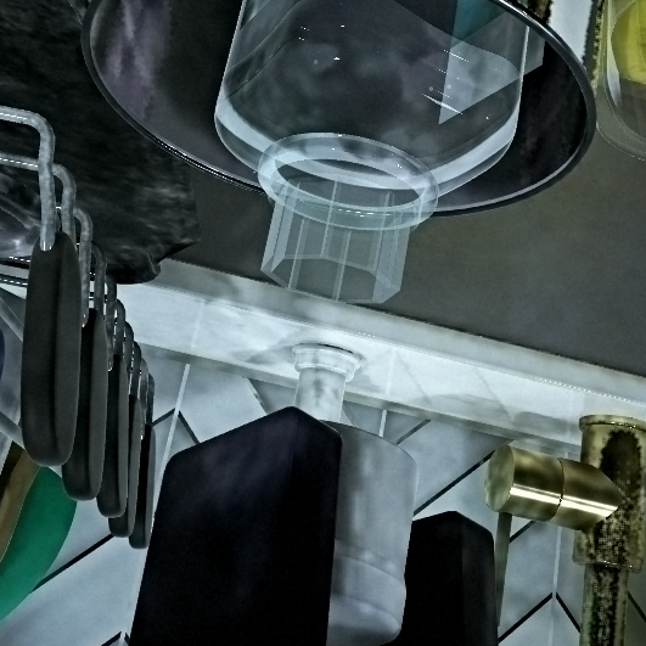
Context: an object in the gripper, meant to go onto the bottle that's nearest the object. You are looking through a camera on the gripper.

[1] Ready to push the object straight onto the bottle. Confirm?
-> No. Swing the object's tail end 12° away from the viewer, pivoting on its leading end. Move the object 0.0033 m to the left. Then slide it straight on.
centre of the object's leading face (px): (323, 458)
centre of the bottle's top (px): (329, 280)
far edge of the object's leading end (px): (316, 490)
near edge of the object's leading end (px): (332, 419)
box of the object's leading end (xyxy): [229, 415, 419, 494]
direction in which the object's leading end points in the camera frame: [0.16, -0.81, 0.57]
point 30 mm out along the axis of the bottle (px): (283, 519)
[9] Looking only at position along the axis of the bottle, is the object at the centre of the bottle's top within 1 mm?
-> no
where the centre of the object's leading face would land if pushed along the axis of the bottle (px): (354, 286)
